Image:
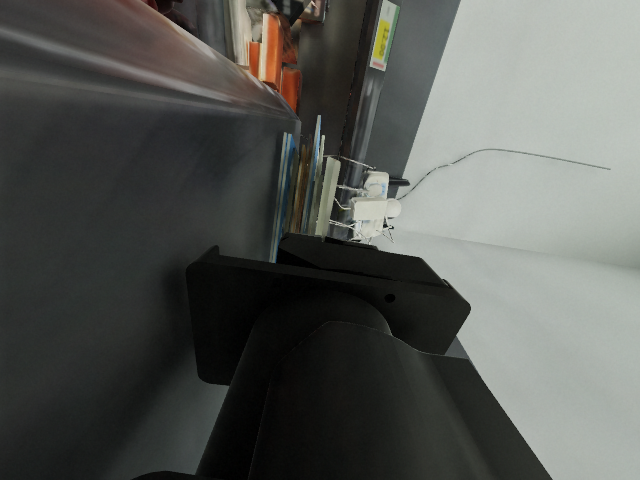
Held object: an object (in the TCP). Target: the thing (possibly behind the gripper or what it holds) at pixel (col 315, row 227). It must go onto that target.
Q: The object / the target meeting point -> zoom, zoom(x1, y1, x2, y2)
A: zoom(170, 80, 440, 350)
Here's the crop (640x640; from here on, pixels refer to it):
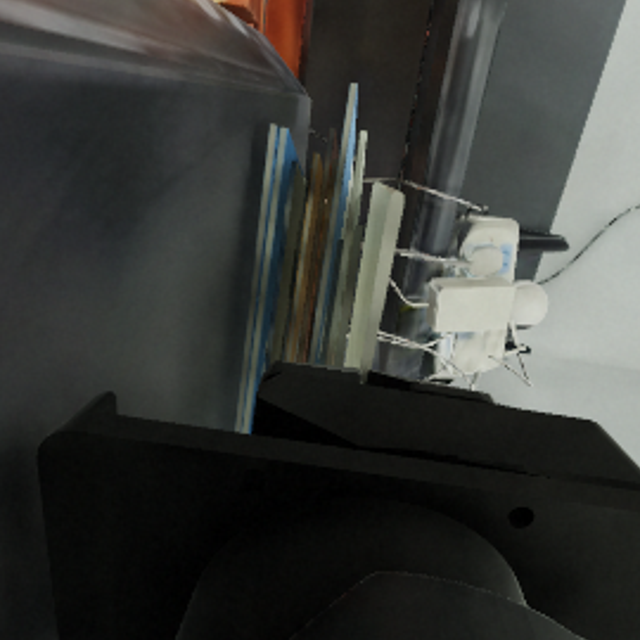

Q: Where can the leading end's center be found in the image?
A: (356, 320)

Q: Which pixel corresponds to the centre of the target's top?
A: (344, 350)

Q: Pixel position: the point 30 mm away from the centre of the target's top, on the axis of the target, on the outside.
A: (398, 358)

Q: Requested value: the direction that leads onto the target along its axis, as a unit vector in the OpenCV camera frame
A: [-0.99, -0.15, -0.04]

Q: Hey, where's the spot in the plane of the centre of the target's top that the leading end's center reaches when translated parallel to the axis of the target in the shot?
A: (349, 319)

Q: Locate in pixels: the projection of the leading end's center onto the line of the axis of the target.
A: (351, 351)

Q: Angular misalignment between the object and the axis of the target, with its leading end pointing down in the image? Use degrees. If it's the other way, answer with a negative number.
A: 0

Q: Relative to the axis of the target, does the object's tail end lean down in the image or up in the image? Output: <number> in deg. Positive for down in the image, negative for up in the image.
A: 0

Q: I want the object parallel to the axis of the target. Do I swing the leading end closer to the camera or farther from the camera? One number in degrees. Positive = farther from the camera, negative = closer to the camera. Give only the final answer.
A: 1

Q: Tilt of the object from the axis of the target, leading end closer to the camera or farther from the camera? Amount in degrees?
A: 1° closer

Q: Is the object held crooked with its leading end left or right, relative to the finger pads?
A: Left

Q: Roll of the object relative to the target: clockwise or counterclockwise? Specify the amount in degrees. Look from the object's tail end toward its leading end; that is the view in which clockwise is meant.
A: 17° counterclockwise

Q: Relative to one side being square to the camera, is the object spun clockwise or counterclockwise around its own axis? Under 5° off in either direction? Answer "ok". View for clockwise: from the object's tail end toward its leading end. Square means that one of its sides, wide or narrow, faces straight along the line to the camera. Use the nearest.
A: Counterclockwise
